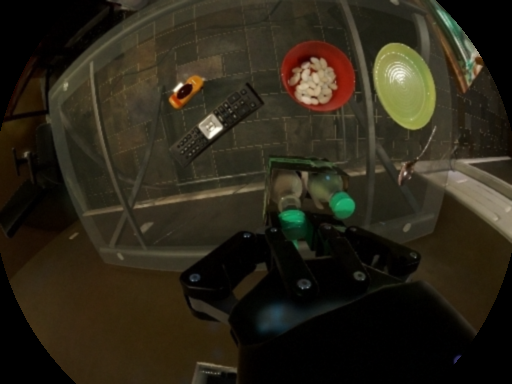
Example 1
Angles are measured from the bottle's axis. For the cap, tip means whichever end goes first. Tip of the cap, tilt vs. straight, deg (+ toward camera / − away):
26.7°
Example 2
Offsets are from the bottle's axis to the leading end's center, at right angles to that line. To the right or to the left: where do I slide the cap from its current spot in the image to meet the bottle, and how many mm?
To the right, 1.6 mm
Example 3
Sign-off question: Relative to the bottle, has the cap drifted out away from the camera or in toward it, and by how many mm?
In toward the camera, 11.0 mm
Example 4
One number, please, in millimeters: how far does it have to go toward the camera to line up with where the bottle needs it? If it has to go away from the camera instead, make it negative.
-11.0 mm
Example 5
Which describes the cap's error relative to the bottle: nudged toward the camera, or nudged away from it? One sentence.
It's nudged toward the camera.
